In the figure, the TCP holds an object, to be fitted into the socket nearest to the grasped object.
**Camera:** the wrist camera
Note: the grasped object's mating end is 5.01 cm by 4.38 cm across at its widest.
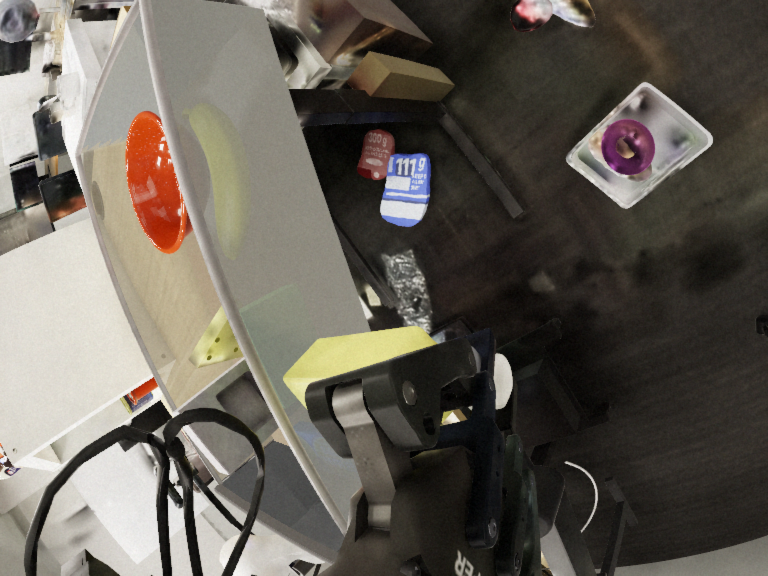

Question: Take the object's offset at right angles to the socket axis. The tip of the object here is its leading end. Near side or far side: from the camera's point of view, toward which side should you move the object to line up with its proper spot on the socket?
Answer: Near side
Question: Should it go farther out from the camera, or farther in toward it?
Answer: Farther in toward the camera, 8 mm.
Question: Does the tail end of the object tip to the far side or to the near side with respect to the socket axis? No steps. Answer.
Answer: far side
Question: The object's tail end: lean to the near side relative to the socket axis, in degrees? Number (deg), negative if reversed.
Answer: -2
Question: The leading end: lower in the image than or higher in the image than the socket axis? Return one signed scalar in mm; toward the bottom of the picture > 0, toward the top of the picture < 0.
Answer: -2
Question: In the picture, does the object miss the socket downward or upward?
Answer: It misses upward in the picture.
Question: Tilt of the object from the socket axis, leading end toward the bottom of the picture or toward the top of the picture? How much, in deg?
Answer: up, 10 deg
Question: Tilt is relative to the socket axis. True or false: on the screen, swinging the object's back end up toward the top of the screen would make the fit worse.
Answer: False
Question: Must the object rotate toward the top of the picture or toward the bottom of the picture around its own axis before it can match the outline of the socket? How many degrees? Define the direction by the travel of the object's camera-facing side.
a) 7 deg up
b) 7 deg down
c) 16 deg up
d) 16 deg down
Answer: a
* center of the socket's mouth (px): (248, 404)
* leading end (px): (320, 383)
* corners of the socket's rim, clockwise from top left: (214, 396), (248, 368), (280, 410), (248, 440)
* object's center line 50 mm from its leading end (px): (372, 383)
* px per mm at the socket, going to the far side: 1.0
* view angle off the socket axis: 23 deg
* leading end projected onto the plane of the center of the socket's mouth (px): (254, 400)
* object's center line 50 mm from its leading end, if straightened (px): (366, 370)
